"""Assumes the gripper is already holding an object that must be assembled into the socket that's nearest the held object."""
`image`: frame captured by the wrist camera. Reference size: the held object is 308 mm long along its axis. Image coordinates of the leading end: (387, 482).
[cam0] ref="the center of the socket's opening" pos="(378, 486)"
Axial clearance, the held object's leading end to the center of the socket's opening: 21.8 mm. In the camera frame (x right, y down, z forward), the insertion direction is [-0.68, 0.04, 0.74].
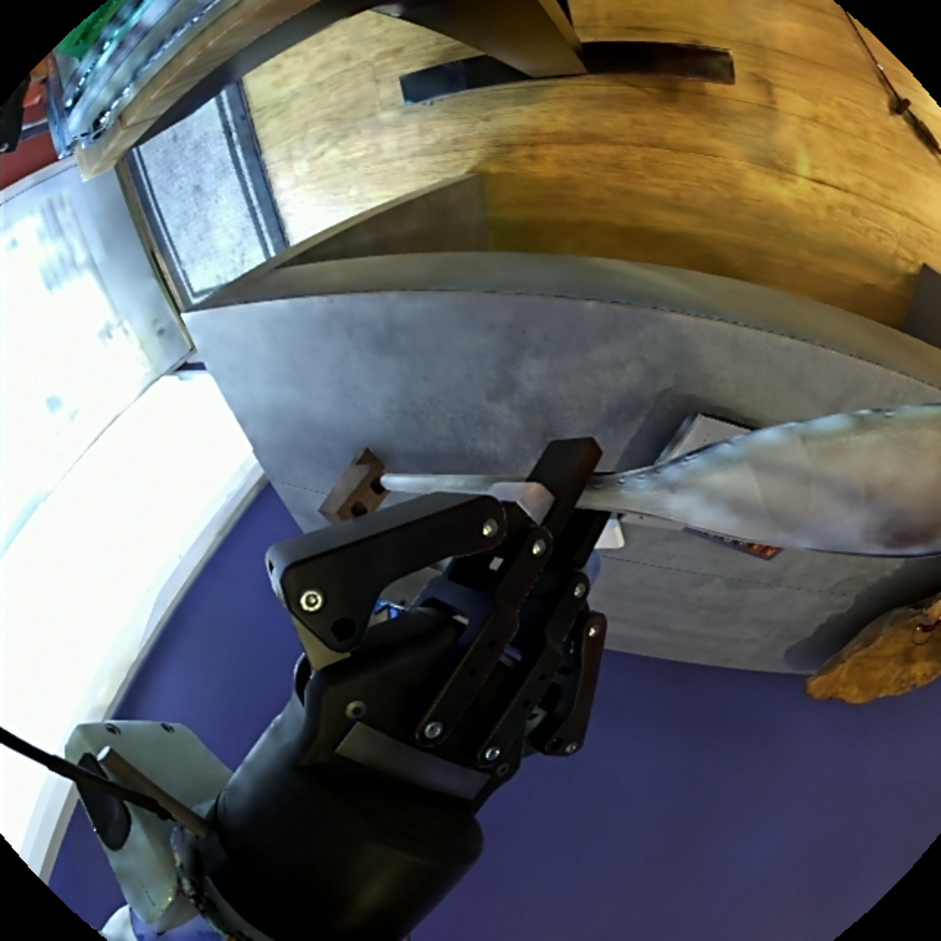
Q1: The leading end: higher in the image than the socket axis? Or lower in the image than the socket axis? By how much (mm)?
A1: higher, 2.7 mm
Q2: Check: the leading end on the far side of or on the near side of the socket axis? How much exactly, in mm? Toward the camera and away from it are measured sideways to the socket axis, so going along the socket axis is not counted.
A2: near side, 5.1 mm
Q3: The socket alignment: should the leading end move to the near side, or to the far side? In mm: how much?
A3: far side, 5.1 mm
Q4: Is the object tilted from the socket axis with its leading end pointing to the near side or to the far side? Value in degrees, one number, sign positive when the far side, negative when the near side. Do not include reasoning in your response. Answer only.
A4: 8
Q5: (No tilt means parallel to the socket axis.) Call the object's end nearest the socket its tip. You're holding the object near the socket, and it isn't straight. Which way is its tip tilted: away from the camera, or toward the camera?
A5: away
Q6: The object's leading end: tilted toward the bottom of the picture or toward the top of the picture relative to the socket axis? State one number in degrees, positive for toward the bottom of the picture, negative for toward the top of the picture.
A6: -1
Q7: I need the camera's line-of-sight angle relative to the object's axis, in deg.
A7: 23°
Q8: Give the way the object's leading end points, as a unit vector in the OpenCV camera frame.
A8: [-0.57, 0.02, 0.82]
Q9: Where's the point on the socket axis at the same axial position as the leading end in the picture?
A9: (393, 485)
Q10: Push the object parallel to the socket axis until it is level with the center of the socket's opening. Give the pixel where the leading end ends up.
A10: (372, 482)
